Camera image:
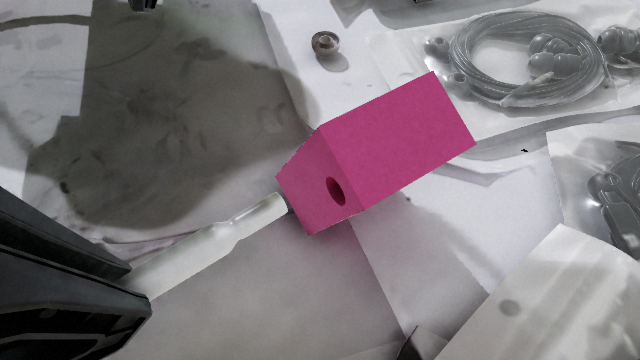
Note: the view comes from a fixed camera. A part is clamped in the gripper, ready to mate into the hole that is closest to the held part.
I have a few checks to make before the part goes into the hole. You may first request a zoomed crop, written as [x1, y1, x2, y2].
[180, 50, 400, 270]
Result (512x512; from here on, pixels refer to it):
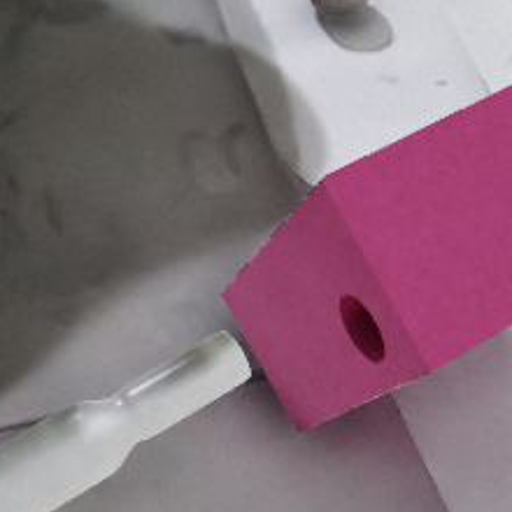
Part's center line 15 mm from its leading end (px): [119, 423]
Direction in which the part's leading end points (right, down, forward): [0.81, -0.48, 0.33]
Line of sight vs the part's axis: 76 deg
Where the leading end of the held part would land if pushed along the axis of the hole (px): [367, 283]
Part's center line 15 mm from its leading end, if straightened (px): [117, 417]
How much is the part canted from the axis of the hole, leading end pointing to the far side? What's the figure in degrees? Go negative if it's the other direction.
-3
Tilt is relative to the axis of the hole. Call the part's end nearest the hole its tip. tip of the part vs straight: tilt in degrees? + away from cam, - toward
-3°
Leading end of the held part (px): [237, 353]
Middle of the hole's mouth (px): [361, 328]
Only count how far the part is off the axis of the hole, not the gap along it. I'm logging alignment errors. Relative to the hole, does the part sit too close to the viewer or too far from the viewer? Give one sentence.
It sits too close to the viewer.
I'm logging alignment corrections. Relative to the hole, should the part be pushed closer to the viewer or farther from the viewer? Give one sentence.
It should be pushed farther from the viewer.
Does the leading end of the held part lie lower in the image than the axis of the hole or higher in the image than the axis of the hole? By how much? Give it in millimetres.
4.4 mm higher
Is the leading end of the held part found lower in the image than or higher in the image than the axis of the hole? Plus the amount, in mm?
4.4 mm higher
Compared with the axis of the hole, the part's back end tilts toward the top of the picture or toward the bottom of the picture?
Down
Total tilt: 4 deg
